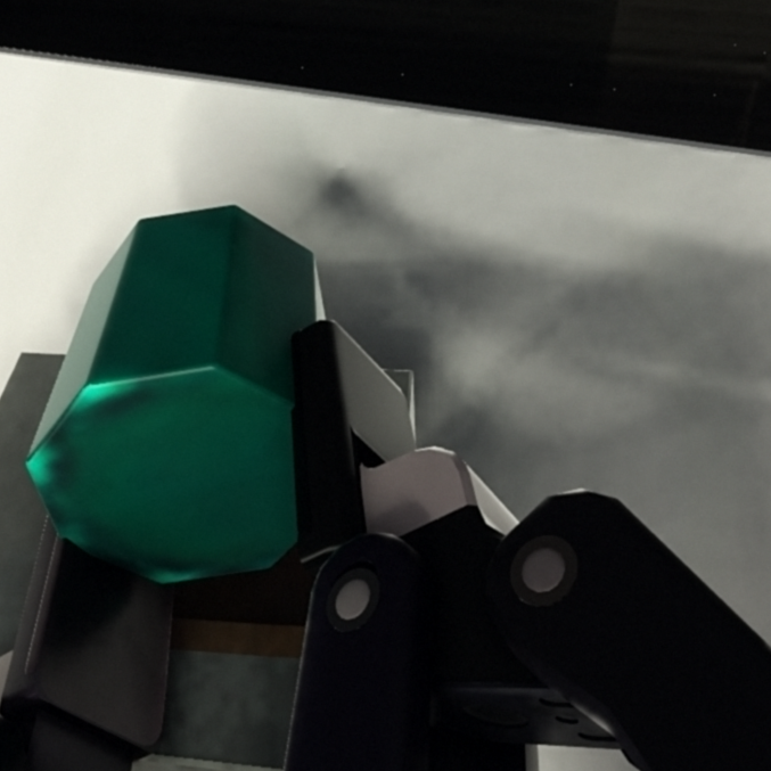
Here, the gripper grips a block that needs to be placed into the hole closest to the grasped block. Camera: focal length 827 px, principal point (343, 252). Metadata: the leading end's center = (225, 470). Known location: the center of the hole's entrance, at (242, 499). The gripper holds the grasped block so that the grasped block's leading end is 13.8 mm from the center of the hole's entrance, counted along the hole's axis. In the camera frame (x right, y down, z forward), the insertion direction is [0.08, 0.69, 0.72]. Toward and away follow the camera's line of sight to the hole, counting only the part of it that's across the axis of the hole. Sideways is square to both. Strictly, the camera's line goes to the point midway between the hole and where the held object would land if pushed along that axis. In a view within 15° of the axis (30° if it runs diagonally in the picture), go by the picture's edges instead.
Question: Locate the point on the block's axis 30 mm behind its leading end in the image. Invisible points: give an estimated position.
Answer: (180, 326)

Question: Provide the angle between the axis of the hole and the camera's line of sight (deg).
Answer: 29 degrees

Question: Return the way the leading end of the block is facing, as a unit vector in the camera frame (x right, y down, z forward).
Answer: [0.13, 0.83, 0.55]

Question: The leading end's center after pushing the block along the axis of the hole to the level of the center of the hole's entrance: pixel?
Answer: (240, 509)

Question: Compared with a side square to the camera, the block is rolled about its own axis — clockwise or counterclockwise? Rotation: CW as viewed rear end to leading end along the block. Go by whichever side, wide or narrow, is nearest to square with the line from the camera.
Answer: clockwise

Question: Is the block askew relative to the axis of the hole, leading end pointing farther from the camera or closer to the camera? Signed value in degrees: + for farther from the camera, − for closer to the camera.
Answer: -13

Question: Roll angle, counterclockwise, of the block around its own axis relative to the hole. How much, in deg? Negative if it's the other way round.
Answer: 11

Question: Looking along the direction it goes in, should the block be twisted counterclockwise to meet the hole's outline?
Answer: No.

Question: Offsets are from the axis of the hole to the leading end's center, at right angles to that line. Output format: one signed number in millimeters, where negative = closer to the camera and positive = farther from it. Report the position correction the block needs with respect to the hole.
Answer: 1.7

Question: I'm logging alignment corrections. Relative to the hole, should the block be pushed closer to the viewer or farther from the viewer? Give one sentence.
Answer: It should be pushed farther from the viewer.
